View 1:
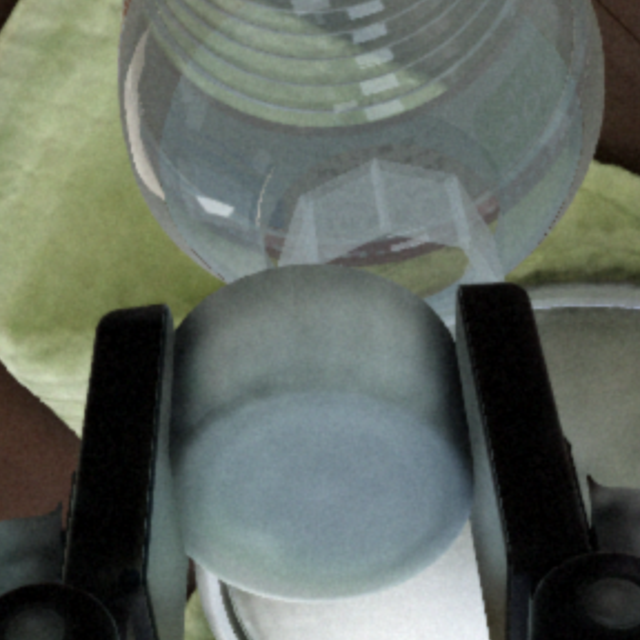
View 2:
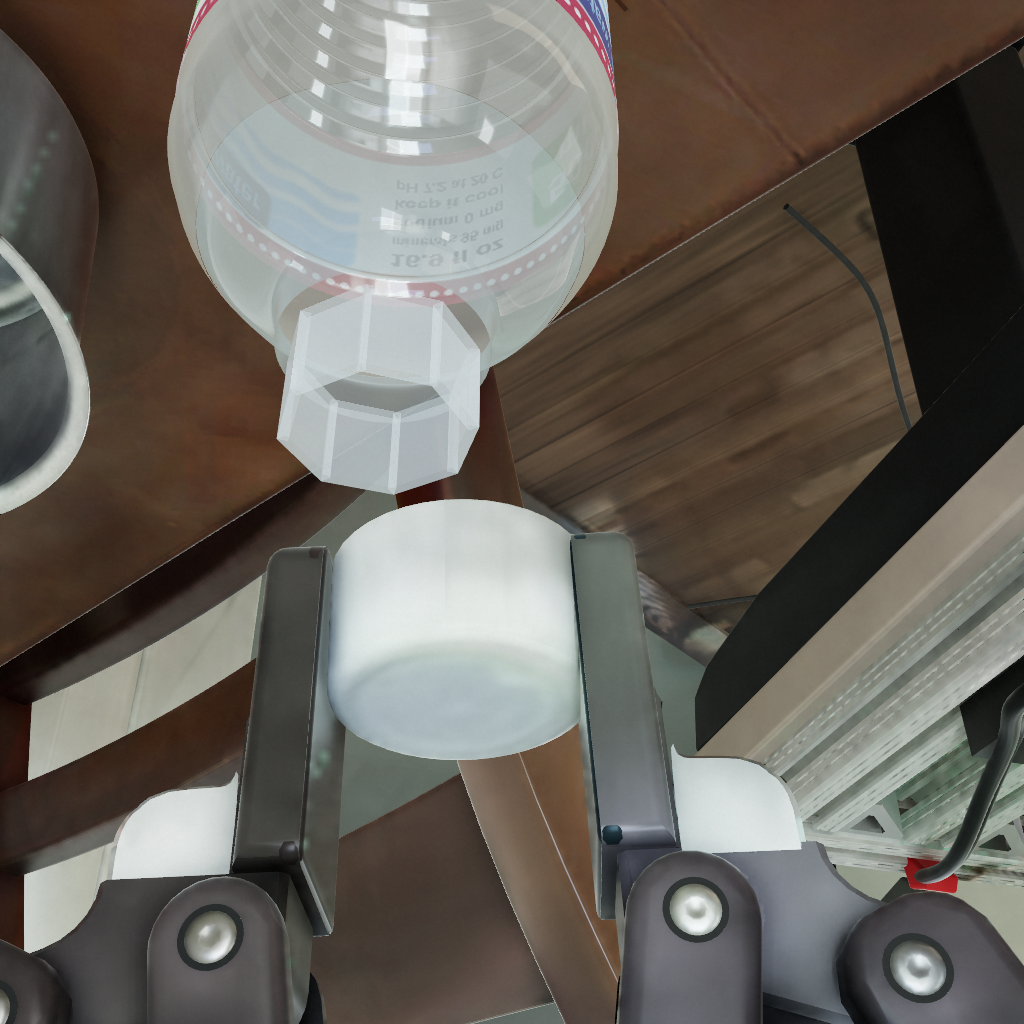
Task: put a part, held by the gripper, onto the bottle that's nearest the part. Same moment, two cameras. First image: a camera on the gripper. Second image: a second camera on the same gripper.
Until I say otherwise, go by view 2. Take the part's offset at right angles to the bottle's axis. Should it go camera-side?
Yes.
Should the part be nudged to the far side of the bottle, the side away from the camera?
No
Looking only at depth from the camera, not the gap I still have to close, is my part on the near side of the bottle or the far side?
It's on the far side.
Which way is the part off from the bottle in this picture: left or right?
right
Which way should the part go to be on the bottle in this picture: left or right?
left
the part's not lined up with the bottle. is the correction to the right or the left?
to the left
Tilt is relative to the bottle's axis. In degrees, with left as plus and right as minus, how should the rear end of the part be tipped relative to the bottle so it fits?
+2°
